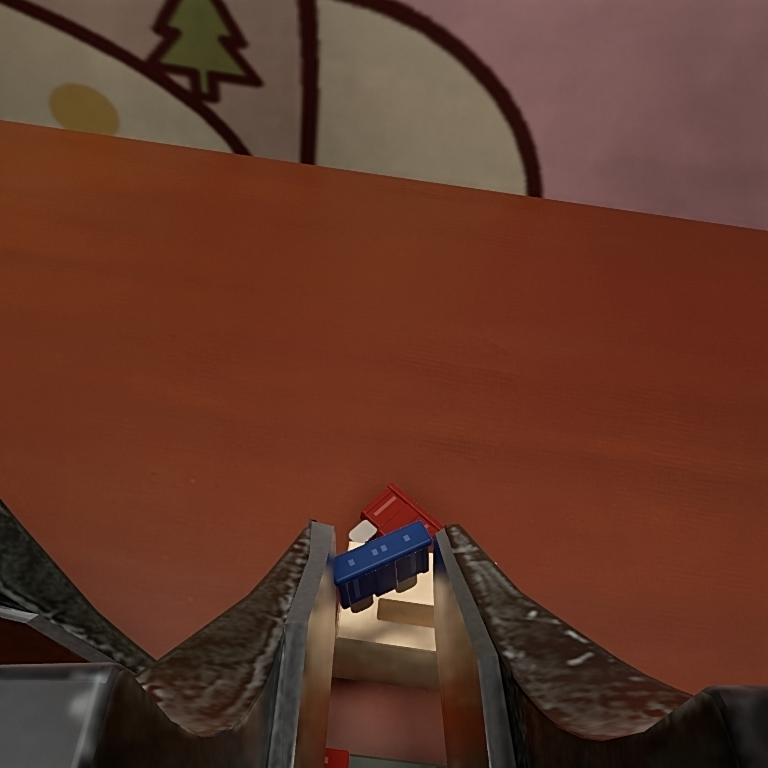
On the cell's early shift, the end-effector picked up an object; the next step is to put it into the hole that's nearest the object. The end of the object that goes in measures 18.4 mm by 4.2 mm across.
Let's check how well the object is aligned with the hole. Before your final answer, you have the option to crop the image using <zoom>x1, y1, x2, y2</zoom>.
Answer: <zoom>220, 428, 560, 768</zoom>
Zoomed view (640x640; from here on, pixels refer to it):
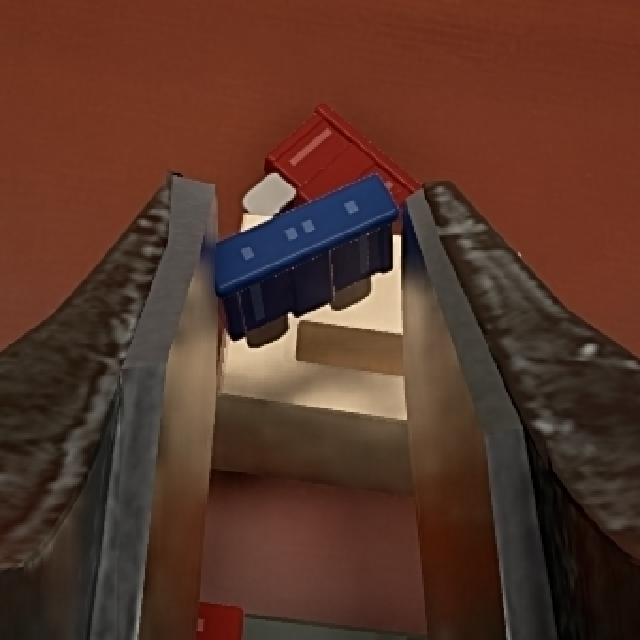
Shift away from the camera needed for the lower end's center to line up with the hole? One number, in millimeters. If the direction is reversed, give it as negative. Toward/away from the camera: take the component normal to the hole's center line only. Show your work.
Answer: Lower end at (310, 321), hole at (378, 351)
Gap along the axis ≈ 15.8 mm
Pushed straight in, it lands at (292, 383)
Its miss has a component of 59.3 px toward the camera
Scale that way ≈ 8.15 px/mm
Offset = 59.3 / 8.15 = 7.3 mm
Final answer: 7.3
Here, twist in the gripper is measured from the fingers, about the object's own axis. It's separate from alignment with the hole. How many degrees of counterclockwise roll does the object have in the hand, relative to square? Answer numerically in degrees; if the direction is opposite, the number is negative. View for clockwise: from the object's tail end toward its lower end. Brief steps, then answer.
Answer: Across its lower end, its midline runs from (249, 350) to (369, 294)
Square in the fingers, that would run from (243, 323) to (377, 320)
So it's rolled about 25° counterclockwise
Final answer: 25
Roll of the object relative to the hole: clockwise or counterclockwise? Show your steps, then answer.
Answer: Across its lower end, its midline runs from (249, 350) to (369, 294)
Matched to the hole, that would run from (243, 317) to (376, 326)
So it's rolled about 31° counterclockwise
Final answer: counterclockwise
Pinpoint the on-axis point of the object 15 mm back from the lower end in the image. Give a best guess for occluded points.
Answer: (302, 253)
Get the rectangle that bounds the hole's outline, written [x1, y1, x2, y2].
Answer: [294, 319, 461, 384]
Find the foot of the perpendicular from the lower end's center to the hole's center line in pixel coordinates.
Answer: (402, 289)
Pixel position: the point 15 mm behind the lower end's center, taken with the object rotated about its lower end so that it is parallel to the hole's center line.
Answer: (329, 254)
